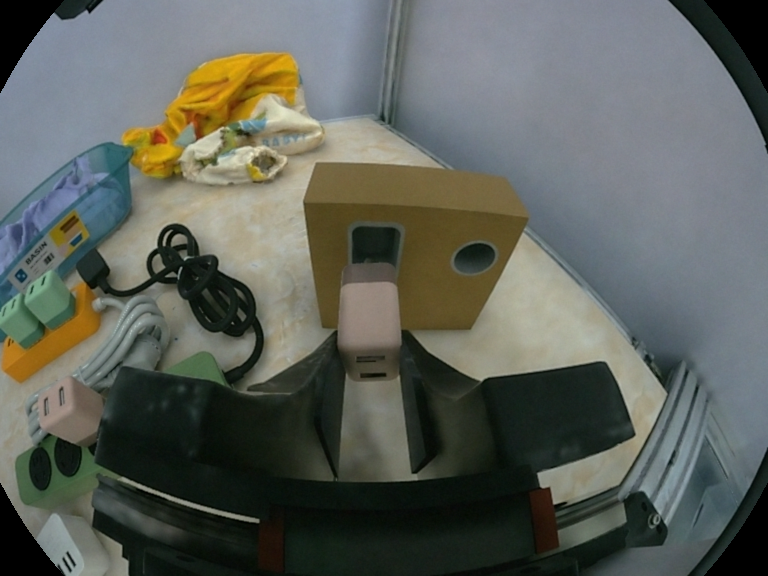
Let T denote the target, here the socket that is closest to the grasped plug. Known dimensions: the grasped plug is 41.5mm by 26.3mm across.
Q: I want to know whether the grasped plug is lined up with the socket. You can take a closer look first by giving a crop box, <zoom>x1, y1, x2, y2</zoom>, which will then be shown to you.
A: <zoom>290, 180, 500, 390</zoom>
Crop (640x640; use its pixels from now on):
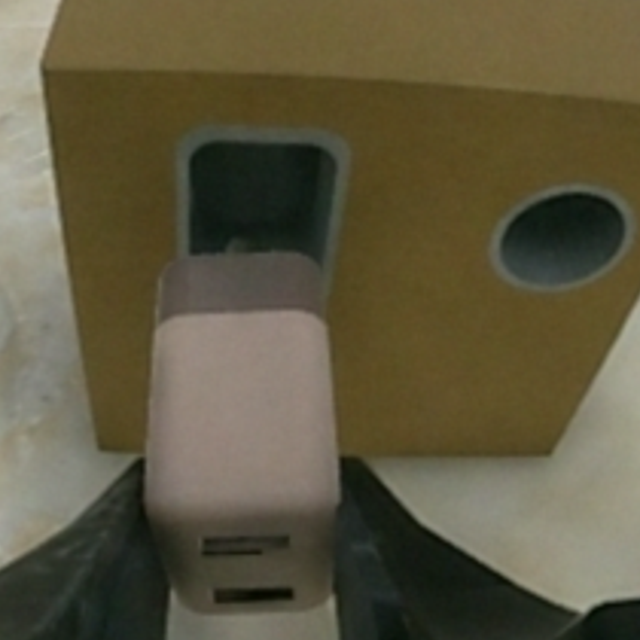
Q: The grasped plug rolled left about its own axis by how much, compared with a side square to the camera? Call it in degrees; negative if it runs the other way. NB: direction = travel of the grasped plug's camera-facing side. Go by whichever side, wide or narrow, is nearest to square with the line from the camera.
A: 3
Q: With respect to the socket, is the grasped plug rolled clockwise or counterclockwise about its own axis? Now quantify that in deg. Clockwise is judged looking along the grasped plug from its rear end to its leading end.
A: Counterclockwise, 6°
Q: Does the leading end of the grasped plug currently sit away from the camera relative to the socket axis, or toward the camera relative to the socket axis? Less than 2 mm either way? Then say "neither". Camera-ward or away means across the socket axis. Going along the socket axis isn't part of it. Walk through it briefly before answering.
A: Leading end at (245, 262), socket at (258, 227)
Gap along the axis ≈ 8.2 mm
Pushed straight in, it lands at (245, 231)
Its miss has a component of 3.9 px away from the camera
Scale that way ≈ 3.71 px/mm
Offset = 3.9 / 3.71 = 1.1 mm
Final answer: neither
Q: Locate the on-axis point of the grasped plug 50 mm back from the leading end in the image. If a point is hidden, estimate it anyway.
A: (247, 500)
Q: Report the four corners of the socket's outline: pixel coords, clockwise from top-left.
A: (188, 139), (341, 145), (317, 301), (188, 298)
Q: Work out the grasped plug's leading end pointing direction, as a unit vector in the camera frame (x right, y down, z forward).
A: [-0.04, -0.78, 0.63]
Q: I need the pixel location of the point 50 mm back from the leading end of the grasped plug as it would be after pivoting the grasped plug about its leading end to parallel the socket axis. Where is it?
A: (245, 500)
